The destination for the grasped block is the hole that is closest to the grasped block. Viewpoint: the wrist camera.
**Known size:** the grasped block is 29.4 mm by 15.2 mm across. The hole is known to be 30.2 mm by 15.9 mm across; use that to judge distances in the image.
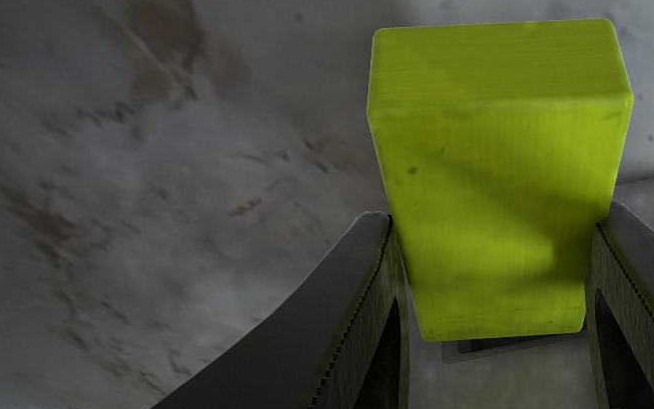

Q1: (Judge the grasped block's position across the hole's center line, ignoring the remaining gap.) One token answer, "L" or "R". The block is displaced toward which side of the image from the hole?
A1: L
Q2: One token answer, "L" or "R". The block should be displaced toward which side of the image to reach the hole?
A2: R
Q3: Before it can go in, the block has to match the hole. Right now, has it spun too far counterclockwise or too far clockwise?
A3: clockwise
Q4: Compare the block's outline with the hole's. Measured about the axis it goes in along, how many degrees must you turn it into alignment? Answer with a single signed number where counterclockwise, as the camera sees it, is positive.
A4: +2 degrees
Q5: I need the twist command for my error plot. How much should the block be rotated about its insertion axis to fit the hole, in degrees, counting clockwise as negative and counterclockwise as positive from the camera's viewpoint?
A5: 2°
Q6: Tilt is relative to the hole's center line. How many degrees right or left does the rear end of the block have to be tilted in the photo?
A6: 9° left.
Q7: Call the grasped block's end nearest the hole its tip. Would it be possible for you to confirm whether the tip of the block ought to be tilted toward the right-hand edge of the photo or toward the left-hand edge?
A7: It ought to be tilted toward the right-hand edge.
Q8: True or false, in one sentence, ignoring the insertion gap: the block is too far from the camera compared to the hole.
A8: False, it is not too far from the camera.
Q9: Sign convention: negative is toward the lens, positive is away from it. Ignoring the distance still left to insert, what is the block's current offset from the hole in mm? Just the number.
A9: -2.1
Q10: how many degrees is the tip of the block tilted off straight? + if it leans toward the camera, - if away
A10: -16°
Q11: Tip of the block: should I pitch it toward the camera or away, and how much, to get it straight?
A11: Toward, 16°
